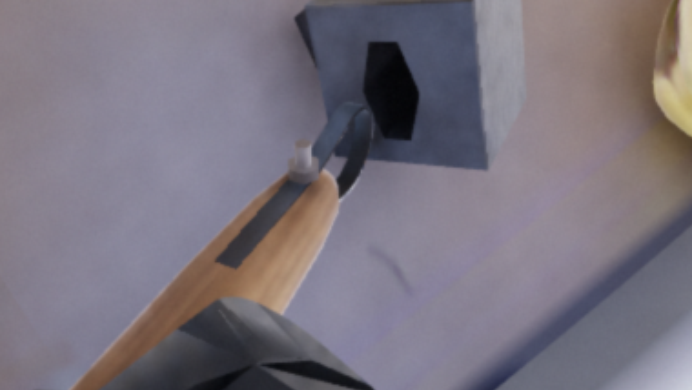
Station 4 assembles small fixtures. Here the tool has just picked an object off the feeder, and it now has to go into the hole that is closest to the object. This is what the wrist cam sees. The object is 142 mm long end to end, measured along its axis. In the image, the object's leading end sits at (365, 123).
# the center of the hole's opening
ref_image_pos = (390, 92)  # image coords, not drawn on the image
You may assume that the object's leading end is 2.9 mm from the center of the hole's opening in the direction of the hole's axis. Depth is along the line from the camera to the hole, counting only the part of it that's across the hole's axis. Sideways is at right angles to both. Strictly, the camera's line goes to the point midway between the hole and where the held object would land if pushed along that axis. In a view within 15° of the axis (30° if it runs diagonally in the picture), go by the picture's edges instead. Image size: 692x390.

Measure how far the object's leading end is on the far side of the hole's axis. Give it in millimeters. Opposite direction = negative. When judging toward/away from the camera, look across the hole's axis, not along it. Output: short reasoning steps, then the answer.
Leading end at (365, 123), hole at (390, 92)
Gap along the axis ≈ 2.9 mm
Pushed straight in, it lands at (370, 117)
Its miss has a component of 31.9 px to the far side
Scale that way ≈ 3.76 px/mm
Offset = 31.9 / 3.76 = 8.5 mm
Final answer: 8.5
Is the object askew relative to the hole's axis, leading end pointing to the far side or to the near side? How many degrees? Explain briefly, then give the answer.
If it were straight, the object would be seen about 39° from end-on
It's seen about 39° from end-on
Its rear end leans 39 - 39 = 0°
Final answer: 0°
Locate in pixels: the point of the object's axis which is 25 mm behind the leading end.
(315, 187)
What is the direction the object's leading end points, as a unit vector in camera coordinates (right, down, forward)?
[0.52, -0.53, 0.66]
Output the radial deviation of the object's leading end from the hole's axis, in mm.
8.5
